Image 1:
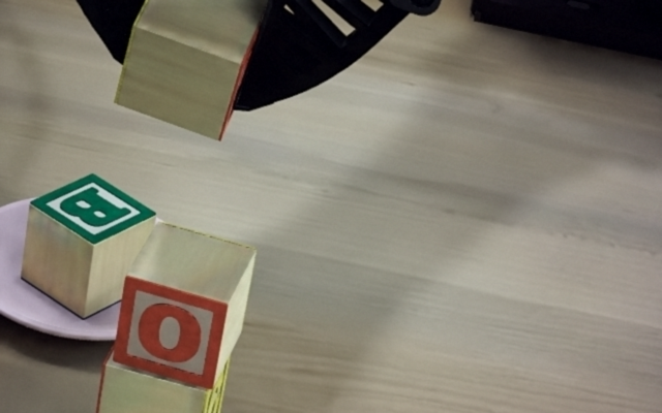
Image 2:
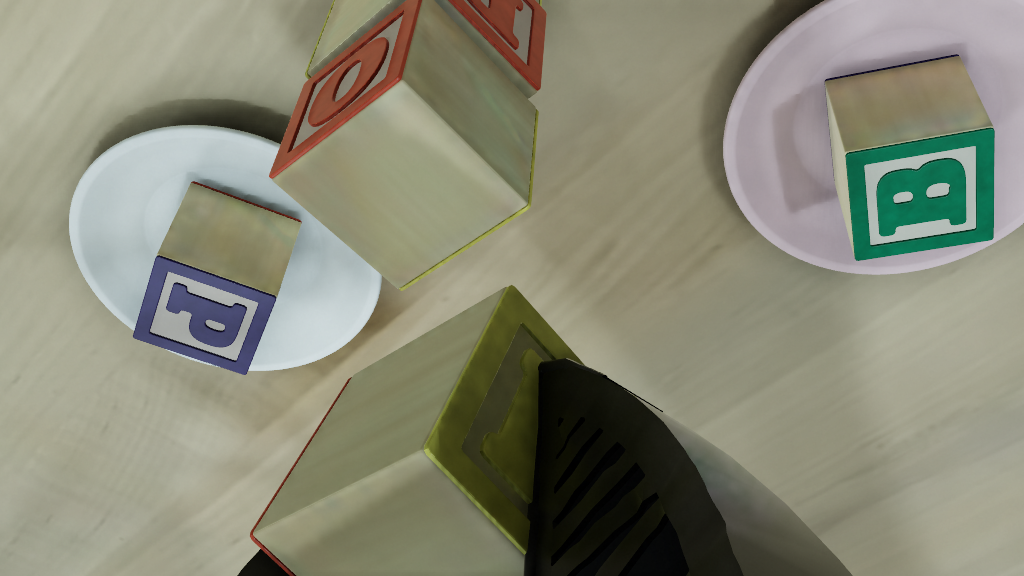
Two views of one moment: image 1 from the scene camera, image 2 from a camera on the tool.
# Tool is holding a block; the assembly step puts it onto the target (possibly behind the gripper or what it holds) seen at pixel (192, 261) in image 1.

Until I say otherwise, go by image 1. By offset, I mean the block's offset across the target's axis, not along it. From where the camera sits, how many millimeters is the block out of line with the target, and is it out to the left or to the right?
10 mm, to the left
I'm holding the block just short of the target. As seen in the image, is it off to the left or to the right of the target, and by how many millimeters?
To the left, 10 mm
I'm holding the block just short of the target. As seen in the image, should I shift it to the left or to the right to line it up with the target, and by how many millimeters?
To the right, 10 mm
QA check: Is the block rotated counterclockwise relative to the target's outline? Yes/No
Yes
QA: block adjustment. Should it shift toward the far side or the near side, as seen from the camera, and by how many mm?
Near side, 16 mm
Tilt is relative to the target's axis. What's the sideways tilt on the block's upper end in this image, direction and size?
Right, 5°
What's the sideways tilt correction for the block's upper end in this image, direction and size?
Left, 5°
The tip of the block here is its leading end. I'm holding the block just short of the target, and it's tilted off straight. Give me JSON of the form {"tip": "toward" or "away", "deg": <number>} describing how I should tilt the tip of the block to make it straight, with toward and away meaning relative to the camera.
{"tip": "toward", "deg": 13}
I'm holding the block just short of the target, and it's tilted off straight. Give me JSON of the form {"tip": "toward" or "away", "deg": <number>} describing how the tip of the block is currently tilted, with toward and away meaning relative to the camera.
{"tip": "away", "deg": 13}
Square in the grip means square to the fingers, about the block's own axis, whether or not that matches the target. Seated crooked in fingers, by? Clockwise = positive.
-2°
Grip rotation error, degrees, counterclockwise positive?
+2°
